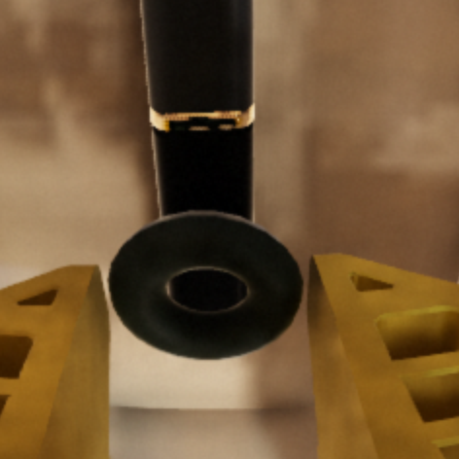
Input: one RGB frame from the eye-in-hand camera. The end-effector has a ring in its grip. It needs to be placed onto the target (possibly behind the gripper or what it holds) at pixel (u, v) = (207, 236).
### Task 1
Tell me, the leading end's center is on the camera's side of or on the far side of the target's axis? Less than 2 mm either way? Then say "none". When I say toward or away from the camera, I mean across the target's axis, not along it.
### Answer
camera's side
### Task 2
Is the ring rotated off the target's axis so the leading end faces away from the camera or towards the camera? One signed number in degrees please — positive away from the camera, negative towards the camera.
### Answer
2
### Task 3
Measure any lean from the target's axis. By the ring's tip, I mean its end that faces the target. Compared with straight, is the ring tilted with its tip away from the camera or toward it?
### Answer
It's tilted with its tip away from the camera.
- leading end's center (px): [206, 275]
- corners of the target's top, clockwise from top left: [152, 117], [251, 113], [250, 324], [173, 327]
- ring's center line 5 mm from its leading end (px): [206, 300]
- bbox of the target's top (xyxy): [152, 113, 251, 327]
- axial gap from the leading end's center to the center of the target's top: 11.4 mm
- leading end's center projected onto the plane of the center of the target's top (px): [204, 221]
